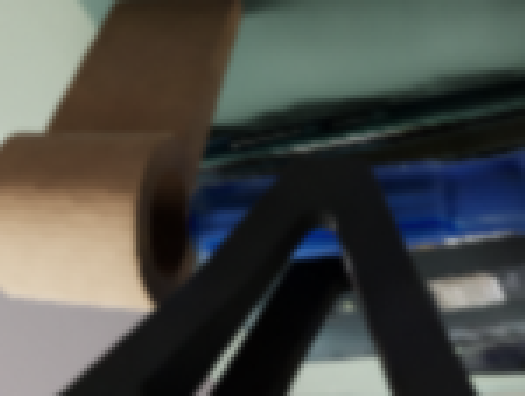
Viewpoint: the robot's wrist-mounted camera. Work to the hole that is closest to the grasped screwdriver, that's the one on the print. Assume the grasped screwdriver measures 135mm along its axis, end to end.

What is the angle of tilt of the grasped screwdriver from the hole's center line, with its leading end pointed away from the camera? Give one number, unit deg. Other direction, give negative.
-5
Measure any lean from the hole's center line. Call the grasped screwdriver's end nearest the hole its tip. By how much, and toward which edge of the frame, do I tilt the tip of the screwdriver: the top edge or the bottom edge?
7° toward the top edge
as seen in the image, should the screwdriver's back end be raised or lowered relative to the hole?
it should be lowered.
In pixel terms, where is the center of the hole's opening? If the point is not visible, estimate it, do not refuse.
x=171, y=223
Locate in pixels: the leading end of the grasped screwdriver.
x=192, y=224
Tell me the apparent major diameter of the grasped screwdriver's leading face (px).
74
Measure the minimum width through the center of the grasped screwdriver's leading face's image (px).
19
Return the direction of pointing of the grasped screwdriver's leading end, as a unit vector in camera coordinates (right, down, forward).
[-0.99, 0.11, 0.07]
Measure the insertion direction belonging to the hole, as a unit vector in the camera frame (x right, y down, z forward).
[-0.98, 0.00, 0.18]
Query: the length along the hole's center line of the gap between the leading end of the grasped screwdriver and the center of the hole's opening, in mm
3
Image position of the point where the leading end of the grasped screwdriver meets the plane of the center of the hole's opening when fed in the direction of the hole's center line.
x=179, y=223
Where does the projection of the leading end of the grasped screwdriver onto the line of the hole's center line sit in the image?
x=184, y=224
